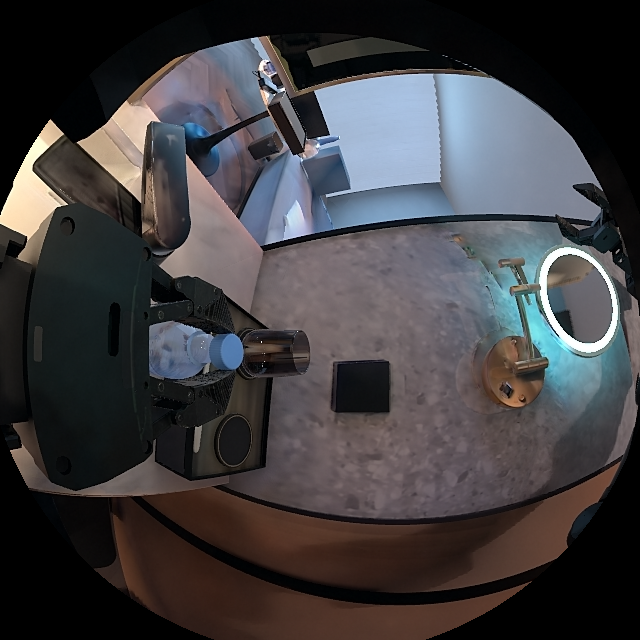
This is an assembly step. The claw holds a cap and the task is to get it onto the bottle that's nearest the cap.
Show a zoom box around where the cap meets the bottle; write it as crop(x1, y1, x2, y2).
crop(160, 290, 260, 390)
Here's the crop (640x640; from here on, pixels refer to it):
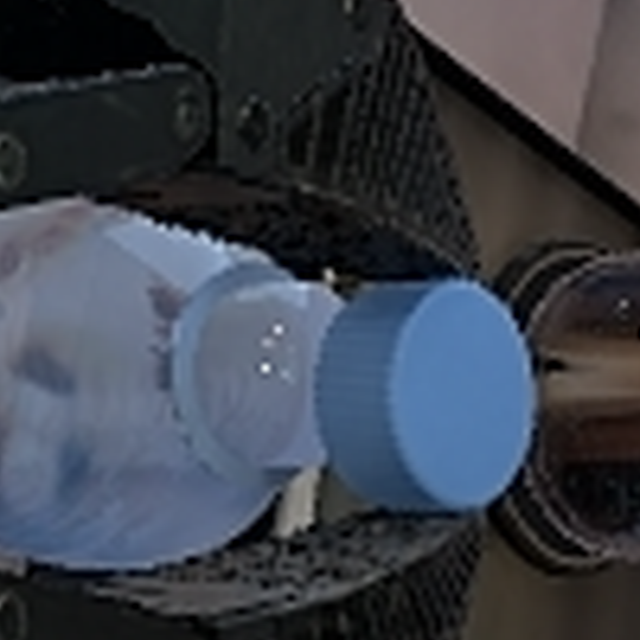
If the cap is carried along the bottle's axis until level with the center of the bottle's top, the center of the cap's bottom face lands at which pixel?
(334, 397)
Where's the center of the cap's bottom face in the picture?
(391, 396)
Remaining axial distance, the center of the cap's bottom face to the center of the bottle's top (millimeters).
11.2 mm
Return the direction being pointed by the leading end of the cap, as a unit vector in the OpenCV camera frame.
[-0.95, 0.08, 0.31]
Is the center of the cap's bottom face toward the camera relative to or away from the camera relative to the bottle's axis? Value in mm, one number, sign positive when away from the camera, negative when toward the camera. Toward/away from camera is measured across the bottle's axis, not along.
5.2
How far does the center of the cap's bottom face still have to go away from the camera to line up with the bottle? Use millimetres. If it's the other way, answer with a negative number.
-5.2
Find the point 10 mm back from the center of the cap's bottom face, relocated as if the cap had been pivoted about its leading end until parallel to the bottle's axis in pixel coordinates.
(446, 395)
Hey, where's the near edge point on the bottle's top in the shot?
(239, 374)
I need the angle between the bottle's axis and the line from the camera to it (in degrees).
44°
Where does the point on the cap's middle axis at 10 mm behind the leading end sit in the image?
(446, 395)
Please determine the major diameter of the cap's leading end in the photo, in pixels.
225 px
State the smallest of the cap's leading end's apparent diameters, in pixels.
149 px
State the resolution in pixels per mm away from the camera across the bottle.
5.1
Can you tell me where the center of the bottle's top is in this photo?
(307, 374)
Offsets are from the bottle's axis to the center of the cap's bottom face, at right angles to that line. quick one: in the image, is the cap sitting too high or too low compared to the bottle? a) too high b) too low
b
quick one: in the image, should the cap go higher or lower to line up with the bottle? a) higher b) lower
a
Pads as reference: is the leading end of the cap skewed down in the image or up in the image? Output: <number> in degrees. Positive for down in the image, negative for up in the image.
0
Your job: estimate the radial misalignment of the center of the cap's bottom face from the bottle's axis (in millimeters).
6.1 mm
